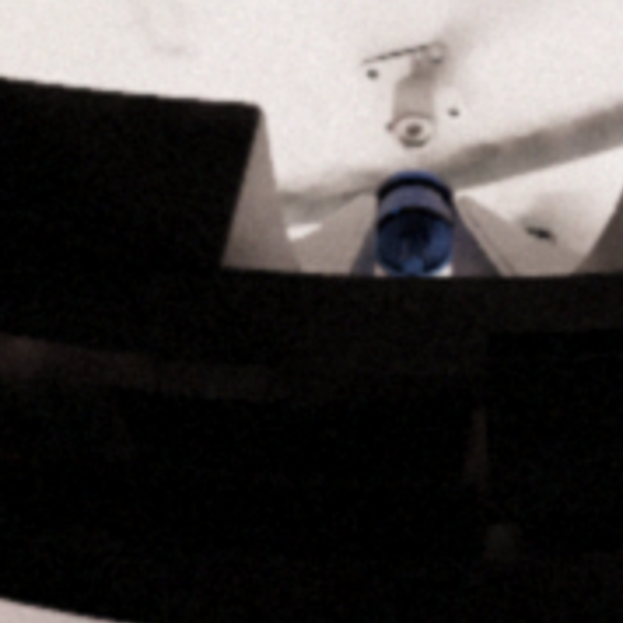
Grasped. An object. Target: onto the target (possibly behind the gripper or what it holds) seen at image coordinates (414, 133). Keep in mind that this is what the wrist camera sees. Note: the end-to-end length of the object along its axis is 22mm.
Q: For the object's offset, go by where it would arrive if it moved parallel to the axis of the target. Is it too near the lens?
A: No
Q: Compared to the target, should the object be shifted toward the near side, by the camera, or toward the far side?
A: Toward the near side, 3.7 mm.
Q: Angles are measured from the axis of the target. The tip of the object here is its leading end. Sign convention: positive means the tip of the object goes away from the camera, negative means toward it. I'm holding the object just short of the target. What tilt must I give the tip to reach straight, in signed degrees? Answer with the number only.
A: -12
